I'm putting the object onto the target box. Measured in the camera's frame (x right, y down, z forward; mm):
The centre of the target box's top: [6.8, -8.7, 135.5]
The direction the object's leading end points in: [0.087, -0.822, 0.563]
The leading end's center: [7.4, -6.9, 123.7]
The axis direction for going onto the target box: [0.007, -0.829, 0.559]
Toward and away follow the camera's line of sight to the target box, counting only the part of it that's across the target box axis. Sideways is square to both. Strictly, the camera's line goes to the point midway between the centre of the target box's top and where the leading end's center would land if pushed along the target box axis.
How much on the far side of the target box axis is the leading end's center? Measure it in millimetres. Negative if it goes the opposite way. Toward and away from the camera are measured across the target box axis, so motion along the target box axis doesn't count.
-8.7
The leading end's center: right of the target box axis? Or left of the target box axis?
right
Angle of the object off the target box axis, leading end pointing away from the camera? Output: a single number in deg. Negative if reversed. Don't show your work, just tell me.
0.7
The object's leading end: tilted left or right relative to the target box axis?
right
